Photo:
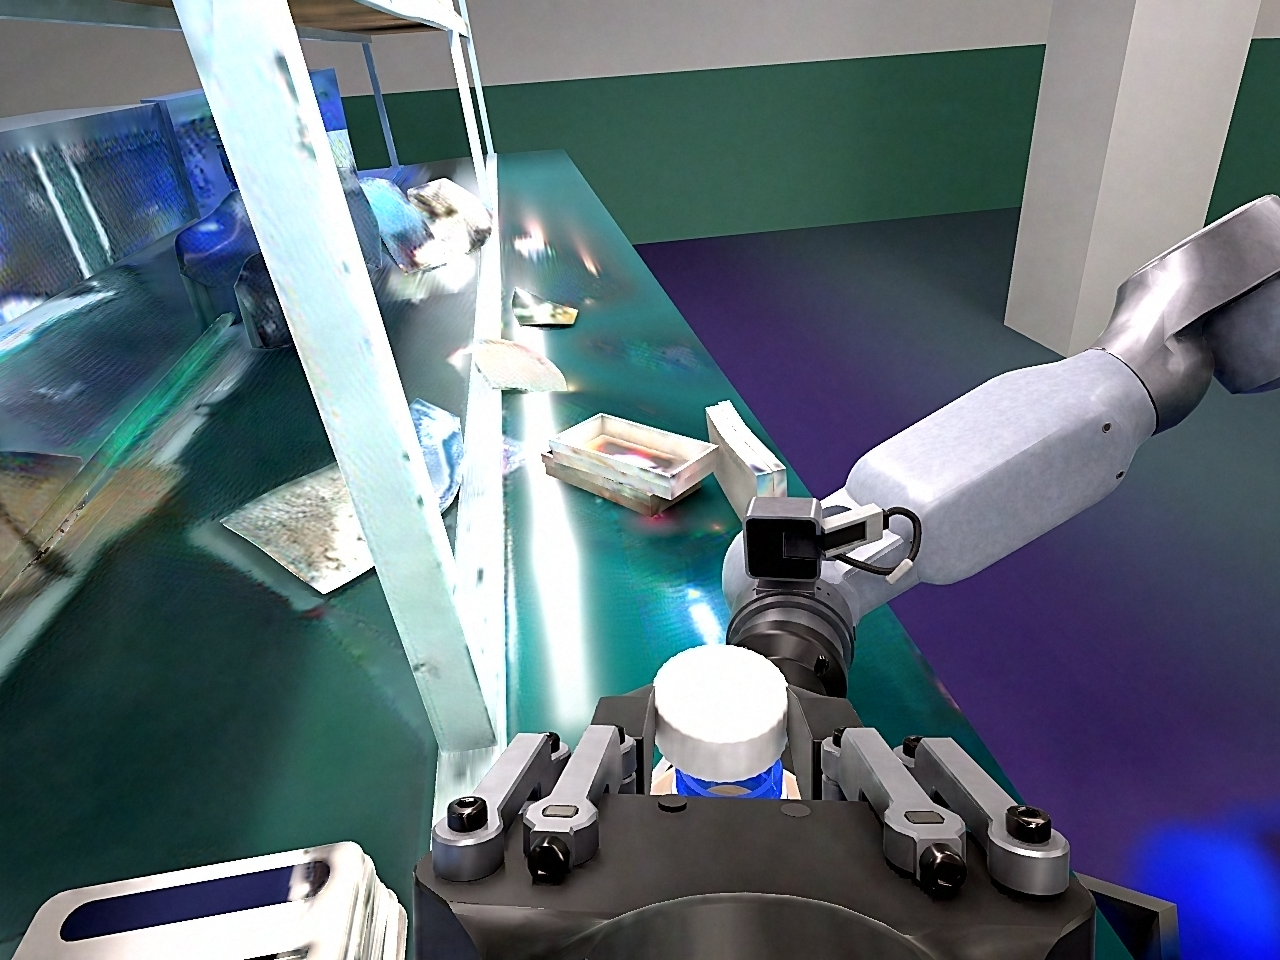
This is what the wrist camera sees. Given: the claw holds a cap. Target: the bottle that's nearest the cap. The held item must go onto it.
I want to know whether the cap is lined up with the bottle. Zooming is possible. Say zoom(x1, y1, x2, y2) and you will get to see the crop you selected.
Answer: zoom(520, 640, 840, 960)
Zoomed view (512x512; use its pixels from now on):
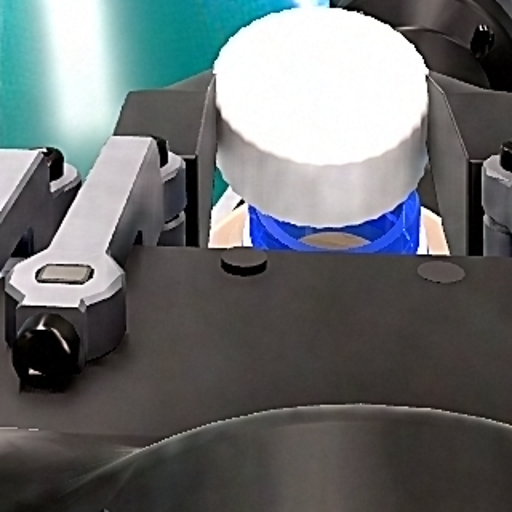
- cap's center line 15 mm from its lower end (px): (320, 76)

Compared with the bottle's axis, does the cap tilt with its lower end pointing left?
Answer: yes
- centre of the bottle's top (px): (333, 192)
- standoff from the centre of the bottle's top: 21 mm
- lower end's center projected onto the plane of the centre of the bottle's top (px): (321, 229)

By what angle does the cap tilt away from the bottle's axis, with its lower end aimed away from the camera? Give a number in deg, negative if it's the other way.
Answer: +1

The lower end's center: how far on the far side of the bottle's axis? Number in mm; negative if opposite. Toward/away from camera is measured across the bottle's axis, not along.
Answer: -9
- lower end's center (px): (319, 142)
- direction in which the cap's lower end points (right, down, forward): [0.04, 0.87, 0.48]
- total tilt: 2°
